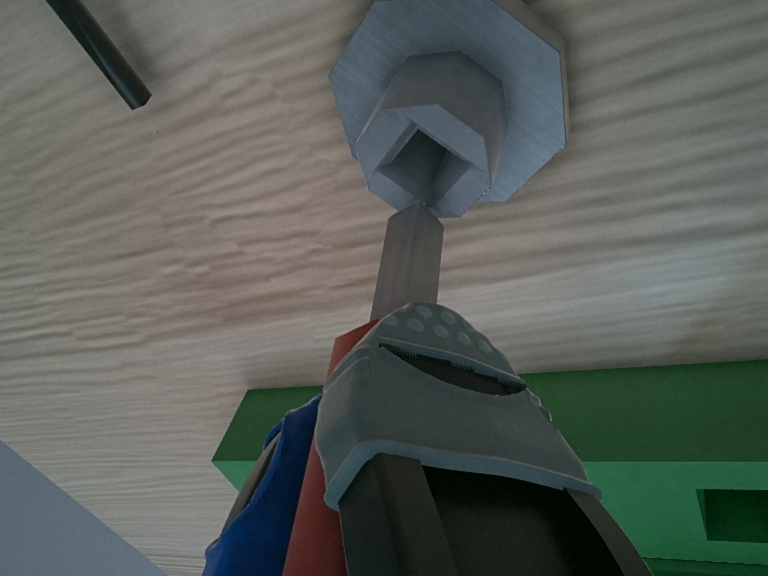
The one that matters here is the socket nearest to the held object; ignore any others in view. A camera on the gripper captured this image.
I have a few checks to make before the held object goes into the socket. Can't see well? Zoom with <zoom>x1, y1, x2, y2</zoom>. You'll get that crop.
<zoom>320, 100, 570, 350</zoom>
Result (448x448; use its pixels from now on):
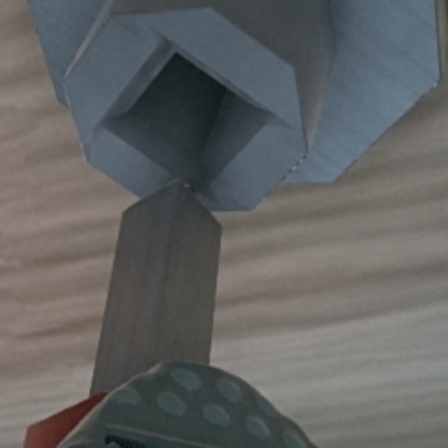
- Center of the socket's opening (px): [184, 118]
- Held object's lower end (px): [173, 208]
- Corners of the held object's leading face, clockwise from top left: [125, 200], [180, 169], [222, 215], [167, 244]
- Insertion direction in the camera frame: [0.26, -0.68, 0.68]
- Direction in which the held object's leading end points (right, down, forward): [0.12, -0.71, 0.69]
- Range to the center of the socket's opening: 12.6 cm
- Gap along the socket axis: 0.33 cm
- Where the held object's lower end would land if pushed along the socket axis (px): [180, 189]

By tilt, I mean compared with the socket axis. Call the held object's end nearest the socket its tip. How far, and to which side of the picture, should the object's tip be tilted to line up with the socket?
8° to the right

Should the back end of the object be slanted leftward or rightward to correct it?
It should be slanted leftward.

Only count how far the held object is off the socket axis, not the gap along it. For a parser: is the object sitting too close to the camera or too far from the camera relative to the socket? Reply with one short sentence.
It is too far from the camera.

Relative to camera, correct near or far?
Near

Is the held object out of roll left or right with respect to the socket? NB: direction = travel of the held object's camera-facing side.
Right
